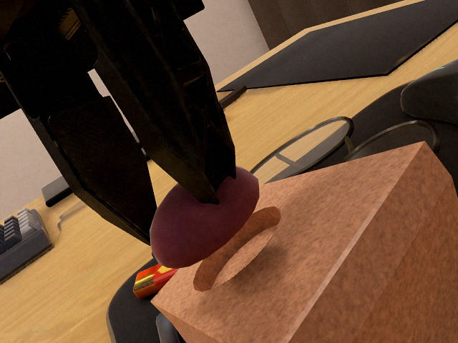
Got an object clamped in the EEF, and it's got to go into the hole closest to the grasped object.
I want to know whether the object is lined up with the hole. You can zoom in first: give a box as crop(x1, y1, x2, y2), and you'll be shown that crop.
crop(130, 63, 410, 343)
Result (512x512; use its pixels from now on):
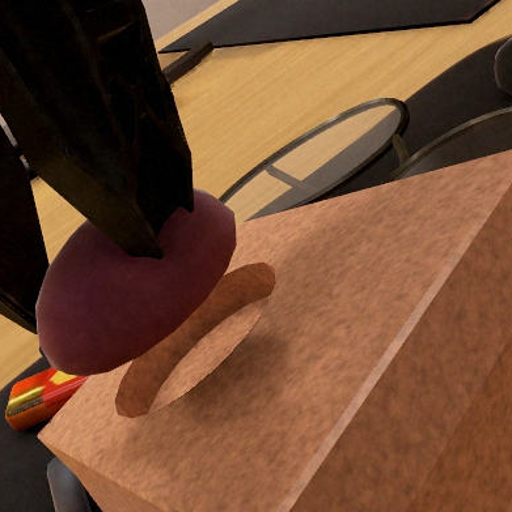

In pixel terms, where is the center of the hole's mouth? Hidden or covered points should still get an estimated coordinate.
(193, 335)

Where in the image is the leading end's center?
(148, 292)

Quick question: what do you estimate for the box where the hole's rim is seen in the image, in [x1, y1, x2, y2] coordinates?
[114, 263, 275, 417]

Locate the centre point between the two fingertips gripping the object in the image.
(113, 310)

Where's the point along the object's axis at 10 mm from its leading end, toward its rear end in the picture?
(112, 250)

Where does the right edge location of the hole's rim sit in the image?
(268, 263)

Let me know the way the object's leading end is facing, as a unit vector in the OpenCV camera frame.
[0.60, 0.74, 0.30]

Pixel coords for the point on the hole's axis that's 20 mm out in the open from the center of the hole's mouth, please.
(130, 267)

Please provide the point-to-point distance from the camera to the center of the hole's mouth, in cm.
15.4 cm

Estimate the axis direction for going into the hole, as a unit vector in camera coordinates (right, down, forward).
[0.65, 0.74, 0.17]

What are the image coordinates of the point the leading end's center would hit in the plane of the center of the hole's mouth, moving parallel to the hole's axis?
(223, 373)

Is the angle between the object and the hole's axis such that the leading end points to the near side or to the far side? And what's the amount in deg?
8° to the far side

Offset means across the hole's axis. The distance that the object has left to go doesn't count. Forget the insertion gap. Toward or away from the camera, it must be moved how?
Away from the camera

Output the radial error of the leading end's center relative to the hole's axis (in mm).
26.7
